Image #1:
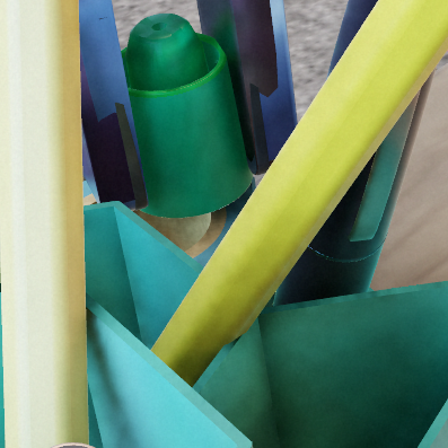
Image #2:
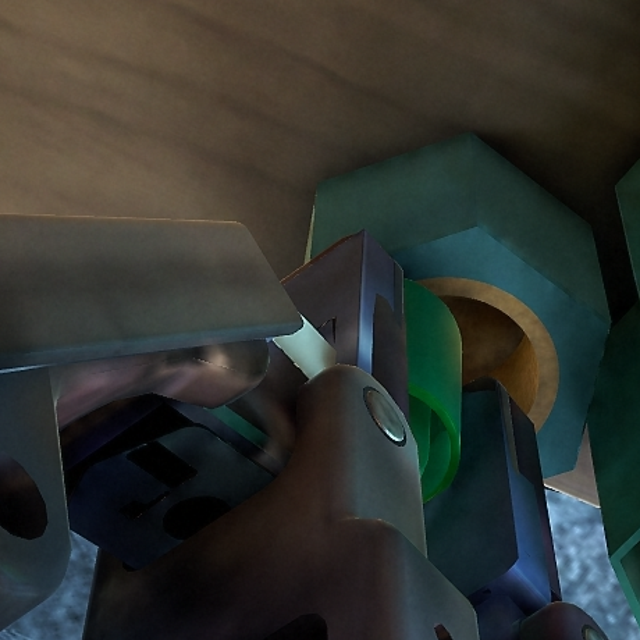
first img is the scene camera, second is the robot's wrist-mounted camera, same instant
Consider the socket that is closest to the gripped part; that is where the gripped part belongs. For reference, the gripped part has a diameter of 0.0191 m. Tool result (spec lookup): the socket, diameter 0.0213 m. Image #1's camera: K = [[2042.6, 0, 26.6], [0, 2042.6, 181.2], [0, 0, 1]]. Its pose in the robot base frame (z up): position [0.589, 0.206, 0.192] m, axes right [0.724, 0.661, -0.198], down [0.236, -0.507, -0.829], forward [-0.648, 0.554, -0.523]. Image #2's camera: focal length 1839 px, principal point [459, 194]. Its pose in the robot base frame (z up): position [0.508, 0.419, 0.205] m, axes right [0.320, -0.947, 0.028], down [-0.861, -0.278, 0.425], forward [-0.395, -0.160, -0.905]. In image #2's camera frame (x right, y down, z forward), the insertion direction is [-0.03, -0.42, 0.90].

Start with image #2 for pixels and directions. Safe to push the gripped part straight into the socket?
No. Shift the gripped part 7.8 mm right and 5.6 mm away from the camera. Then slide it straight in.
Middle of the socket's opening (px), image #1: [139, 225]
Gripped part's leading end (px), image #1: [189, 181]
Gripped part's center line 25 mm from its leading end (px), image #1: [161, 36]
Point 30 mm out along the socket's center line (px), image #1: [103, 50]
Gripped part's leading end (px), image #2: [375, 349]
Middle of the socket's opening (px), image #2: [445, 378]
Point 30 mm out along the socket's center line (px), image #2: [451, 535]
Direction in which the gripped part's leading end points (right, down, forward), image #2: [-0.04, -0.43, 0.90]
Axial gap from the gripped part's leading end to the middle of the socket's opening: 3.0 mm
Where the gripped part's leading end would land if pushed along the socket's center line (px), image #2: [375, 335]
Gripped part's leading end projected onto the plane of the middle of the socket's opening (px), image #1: [192, 198]
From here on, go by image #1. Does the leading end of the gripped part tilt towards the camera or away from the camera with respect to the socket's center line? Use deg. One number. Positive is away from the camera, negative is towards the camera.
0.4
